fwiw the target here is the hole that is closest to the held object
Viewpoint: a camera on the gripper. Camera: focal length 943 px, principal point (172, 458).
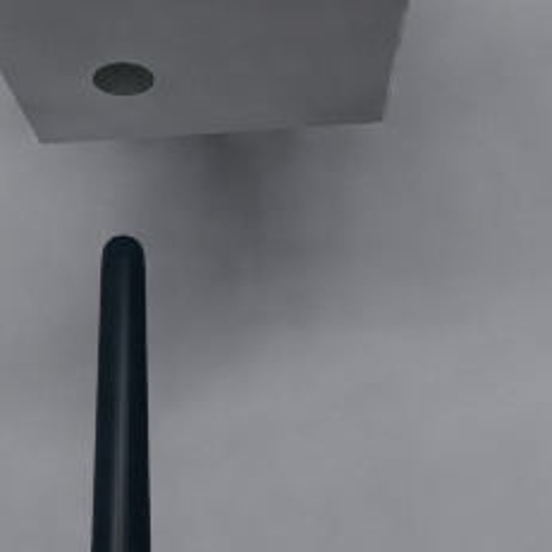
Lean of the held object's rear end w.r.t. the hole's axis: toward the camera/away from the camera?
Toward
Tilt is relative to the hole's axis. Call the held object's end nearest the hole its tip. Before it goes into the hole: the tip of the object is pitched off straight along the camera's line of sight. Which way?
Away from the lens
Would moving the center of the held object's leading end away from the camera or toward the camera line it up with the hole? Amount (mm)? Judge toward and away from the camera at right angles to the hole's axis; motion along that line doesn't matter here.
Toward, 2 mm
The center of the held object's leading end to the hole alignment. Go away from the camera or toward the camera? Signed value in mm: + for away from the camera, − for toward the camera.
-2
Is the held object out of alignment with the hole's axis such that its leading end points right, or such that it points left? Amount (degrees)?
0 deg
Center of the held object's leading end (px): (123, 237)
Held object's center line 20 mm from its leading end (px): (122, 429)
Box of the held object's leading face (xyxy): [102, 228, 144, 245]
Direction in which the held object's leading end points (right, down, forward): [0.00, -0.98, 0.18]
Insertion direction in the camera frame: [-0.01, -0.99, 0.14]
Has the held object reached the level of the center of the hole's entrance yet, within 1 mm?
No
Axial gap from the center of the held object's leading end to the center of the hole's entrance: 16 mm
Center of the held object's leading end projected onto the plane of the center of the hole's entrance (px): (123, 92)
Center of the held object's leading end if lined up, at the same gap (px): (123, 228)
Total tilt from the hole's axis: 2 deg
